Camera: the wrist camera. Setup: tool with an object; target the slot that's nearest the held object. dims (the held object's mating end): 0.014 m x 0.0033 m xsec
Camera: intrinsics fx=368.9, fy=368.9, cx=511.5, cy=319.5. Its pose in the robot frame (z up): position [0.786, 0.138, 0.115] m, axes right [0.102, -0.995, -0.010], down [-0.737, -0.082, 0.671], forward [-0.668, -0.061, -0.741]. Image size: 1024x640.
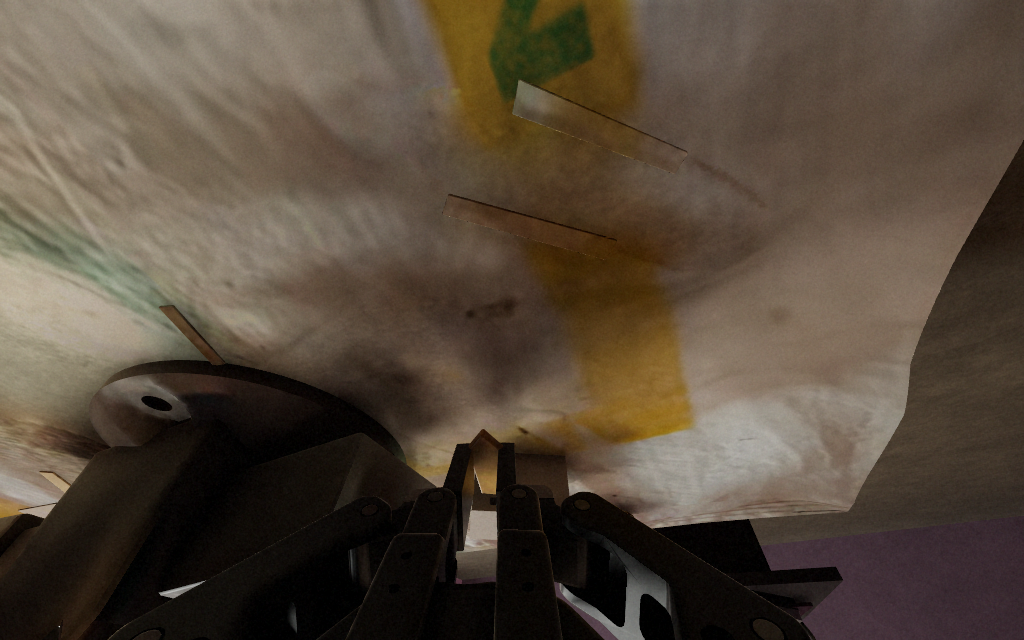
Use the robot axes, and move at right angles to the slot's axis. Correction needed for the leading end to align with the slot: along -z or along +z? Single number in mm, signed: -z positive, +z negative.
0.3

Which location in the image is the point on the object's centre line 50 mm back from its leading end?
(487, 456)

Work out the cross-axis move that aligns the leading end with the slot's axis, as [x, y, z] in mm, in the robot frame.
[0.0, -5.9, -0.3]

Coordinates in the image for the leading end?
(494, 491)

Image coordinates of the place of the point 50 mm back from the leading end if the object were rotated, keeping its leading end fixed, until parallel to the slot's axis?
(501, 443)

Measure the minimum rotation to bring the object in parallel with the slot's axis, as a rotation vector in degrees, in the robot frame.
[0, 7, -7]

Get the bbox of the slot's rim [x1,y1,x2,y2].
[489, 497, 516, 506]

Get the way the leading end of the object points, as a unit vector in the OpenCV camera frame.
[0.02, 0.65, 0.76]

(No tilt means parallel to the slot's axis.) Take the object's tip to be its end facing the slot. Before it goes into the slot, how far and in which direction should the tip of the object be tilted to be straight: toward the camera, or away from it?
8° toward the camera

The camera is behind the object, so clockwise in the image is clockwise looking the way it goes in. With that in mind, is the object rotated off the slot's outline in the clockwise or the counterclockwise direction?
It's rotated off in the clockwise direction.

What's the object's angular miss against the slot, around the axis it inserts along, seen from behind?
5 degrees clockwise

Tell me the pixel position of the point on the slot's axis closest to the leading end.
(505, 491)

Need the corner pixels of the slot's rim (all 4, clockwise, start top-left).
(489, 497), (516, 498), (516, 506), (489, 504)

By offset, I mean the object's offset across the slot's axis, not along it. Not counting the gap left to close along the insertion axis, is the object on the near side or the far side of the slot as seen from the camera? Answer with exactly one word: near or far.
near

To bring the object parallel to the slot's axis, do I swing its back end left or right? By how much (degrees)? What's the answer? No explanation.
right, 6°

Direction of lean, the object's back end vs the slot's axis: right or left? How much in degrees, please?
left, 6°

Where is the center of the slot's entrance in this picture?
(502, 501)

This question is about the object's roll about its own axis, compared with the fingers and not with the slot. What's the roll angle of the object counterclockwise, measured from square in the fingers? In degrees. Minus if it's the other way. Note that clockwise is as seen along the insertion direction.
-6
